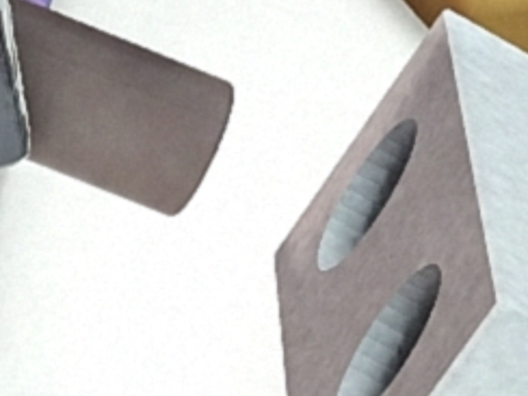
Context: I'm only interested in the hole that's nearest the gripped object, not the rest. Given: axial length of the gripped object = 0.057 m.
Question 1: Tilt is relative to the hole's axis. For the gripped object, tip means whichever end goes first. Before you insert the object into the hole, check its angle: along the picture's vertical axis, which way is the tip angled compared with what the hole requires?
Up
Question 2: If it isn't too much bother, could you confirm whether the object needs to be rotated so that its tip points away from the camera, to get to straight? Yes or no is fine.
Yes
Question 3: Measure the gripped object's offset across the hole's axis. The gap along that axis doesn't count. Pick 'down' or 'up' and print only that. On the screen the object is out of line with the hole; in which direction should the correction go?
up
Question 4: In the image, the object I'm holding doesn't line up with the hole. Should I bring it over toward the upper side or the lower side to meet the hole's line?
upper
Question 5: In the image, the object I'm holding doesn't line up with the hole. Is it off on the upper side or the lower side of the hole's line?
lower
